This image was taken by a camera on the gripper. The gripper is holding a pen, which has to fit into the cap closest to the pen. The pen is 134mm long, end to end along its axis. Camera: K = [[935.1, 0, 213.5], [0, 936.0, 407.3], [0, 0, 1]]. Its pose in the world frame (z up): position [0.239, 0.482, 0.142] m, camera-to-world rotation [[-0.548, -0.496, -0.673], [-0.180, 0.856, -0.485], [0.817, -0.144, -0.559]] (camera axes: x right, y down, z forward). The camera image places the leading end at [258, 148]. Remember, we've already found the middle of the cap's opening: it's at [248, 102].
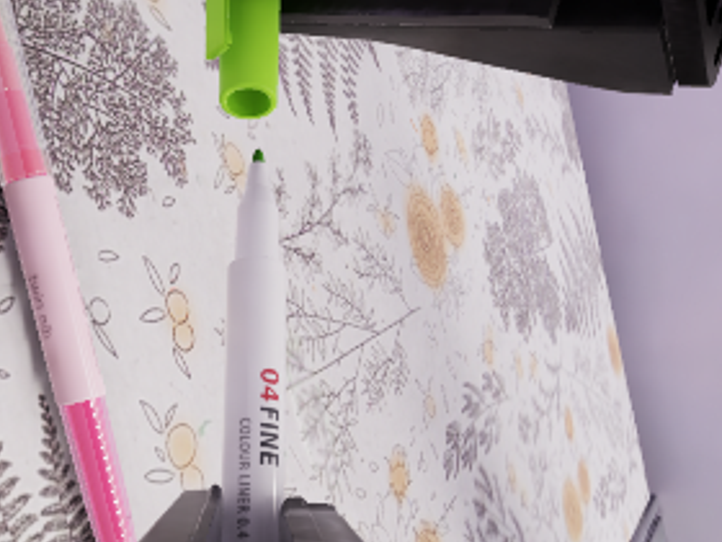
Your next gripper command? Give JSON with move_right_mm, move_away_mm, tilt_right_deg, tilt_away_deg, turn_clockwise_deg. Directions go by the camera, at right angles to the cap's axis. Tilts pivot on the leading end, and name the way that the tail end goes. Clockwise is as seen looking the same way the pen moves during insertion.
{"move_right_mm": -2.1, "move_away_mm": 3.7, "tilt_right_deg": 0, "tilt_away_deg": 0, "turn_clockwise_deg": 0}

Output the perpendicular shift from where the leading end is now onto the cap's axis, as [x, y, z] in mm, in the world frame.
[-1.8, -0.5, -3.8]

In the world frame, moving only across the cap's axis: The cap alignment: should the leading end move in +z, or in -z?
-z
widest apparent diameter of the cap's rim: 44 px
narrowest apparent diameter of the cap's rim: 27 px
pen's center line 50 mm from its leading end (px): [253, 414]
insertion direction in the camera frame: [0.03, -0.96, 0.29]
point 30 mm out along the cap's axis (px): [244, 246]
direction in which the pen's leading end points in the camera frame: [0.03, -0.96, 0.28]
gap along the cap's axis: 12.2 mm
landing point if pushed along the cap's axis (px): [259, 90]
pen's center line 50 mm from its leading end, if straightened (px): [253, 413]
